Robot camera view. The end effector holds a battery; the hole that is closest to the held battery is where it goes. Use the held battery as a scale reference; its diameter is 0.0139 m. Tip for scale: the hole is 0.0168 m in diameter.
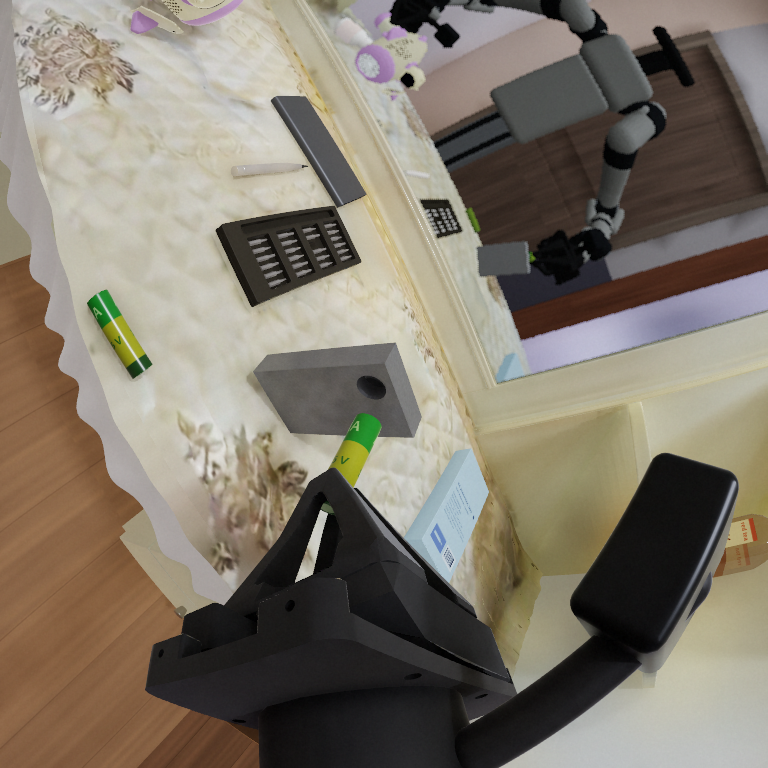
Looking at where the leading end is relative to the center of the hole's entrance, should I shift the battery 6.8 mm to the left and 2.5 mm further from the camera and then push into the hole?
No. Swing the battery's tail end 5° nearer to the camera, pivoting on its leading end. Then make that move, and push it straight in.
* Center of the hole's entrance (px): x=371, y=387
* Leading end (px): x=369, y=420
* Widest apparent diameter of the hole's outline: 32 px
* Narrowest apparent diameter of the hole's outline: 21 px
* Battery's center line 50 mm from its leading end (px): x=326, y=506
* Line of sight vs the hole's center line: 47°
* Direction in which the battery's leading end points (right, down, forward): [0.35, -0.69, 0.64]
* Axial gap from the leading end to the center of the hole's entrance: 22.6 mm
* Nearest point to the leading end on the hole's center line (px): x=355, y=417
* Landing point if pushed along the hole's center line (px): x=384, y=390
